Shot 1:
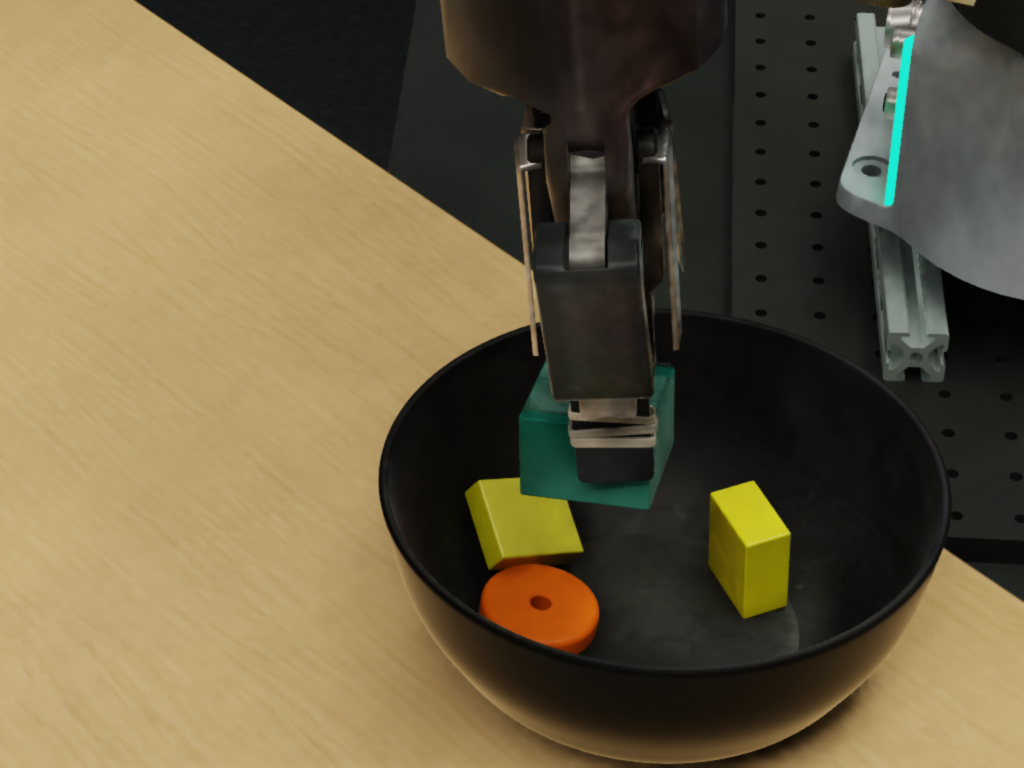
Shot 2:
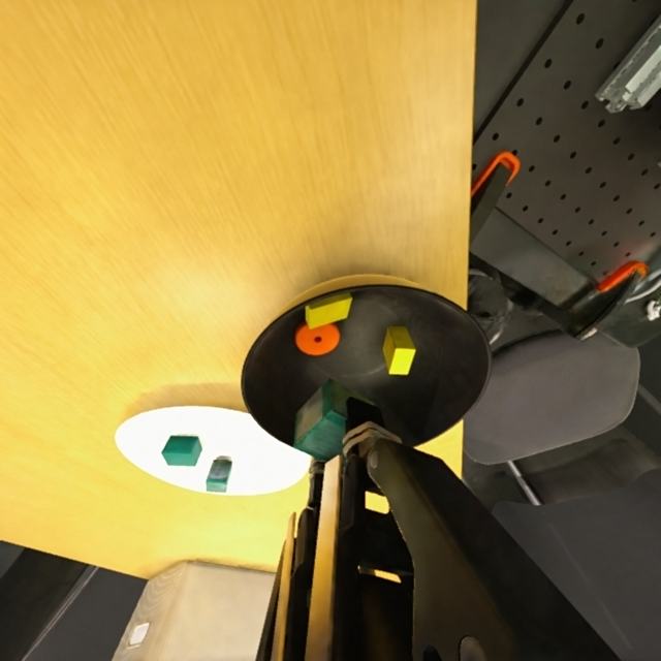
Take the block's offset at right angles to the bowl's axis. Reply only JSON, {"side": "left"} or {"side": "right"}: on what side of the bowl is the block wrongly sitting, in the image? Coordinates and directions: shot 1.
{"side": "left"}
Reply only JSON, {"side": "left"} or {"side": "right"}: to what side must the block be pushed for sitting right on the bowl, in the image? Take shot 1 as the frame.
{"side": "right"}
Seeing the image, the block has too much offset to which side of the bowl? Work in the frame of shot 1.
The left
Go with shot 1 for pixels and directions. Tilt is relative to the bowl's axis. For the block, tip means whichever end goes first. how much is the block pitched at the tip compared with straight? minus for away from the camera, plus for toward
+6°
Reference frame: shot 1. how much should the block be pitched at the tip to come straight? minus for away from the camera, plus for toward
-6°
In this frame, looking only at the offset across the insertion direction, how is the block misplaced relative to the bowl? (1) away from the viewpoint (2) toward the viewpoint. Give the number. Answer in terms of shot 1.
2
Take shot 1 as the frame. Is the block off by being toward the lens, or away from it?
Toward the lens, 9.5 mm.
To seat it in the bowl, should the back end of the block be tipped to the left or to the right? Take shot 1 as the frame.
right
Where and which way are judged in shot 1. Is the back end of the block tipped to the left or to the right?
left
